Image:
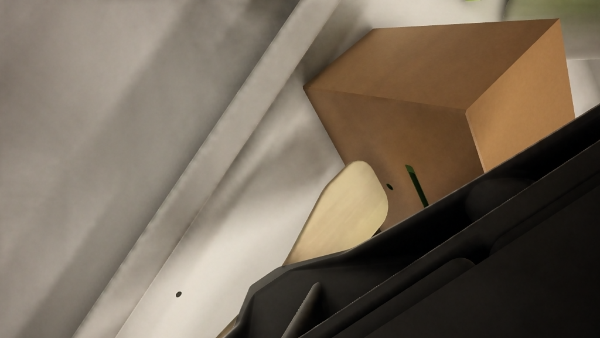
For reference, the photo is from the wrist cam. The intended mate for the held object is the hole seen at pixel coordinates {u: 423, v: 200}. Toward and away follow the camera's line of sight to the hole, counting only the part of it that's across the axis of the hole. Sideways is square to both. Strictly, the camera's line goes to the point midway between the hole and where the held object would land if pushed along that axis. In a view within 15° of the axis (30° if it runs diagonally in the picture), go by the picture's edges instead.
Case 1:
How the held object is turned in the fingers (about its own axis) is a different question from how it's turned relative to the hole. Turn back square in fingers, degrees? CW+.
-6°
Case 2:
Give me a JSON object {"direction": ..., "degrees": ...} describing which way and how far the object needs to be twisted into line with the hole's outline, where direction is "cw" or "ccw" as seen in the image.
{"direction": "cw", "degrees": 11}
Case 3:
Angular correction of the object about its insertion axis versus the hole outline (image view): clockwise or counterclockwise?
clockwise
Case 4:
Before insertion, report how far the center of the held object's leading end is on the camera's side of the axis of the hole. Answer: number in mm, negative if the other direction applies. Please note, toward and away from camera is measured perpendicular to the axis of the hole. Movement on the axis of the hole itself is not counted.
-2.7
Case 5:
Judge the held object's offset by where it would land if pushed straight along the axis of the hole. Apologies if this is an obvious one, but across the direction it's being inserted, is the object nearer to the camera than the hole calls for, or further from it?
further
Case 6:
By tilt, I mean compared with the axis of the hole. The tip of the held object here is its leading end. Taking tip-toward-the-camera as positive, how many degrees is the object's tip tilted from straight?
-14 degrees
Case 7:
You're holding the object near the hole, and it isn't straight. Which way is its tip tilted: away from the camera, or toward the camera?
away
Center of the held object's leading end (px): (377, 180)
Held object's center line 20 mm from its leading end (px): (348, 213)
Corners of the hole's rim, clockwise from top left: (408, 171), (414, 173), (438, 227), (432, 224)
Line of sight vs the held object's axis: 53°
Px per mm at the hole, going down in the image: 2.7
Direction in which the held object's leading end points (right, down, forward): [0.64, -0.58, 0.51]
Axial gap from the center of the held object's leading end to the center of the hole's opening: 6.1 mm
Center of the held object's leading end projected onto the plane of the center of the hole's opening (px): (388, 170)
